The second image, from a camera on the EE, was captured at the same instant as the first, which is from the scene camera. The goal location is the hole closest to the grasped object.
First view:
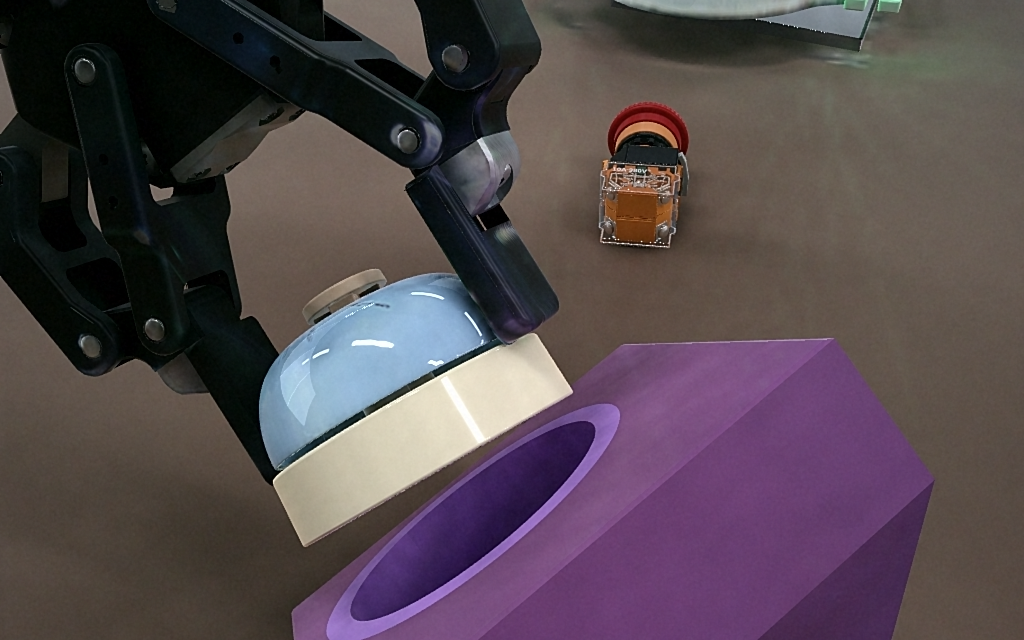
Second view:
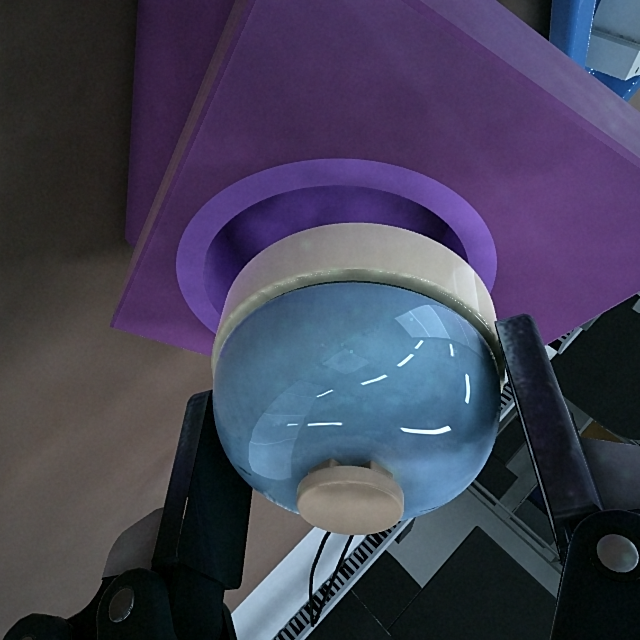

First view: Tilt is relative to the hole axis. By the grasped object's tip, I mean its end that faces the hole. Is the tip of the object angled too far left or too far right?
Too far left
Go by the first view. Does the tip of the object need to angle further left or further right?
Further right
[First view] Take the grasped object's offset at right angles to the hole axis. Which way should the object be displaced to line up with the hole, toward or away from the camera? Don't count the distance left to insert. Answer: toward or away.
away
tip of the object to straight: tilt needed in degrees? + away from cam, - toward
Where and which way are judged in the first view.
+10.2°
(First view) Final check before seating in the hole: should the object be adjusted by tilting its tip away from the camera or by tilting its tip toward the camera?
It should be adjusted by tilting its tip 10.2° away from the camera.
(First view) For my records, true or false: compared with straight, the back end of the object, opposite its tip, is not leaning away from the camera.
False
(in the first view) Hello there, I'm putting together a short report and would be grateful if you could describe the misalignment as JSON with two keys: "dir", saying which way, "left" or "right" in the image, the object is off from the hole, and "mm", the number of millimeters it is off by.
{"dir": "right", "mm": 0.8}
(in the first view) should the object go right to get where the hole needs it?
no
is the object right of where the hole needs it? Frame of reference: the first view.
yes
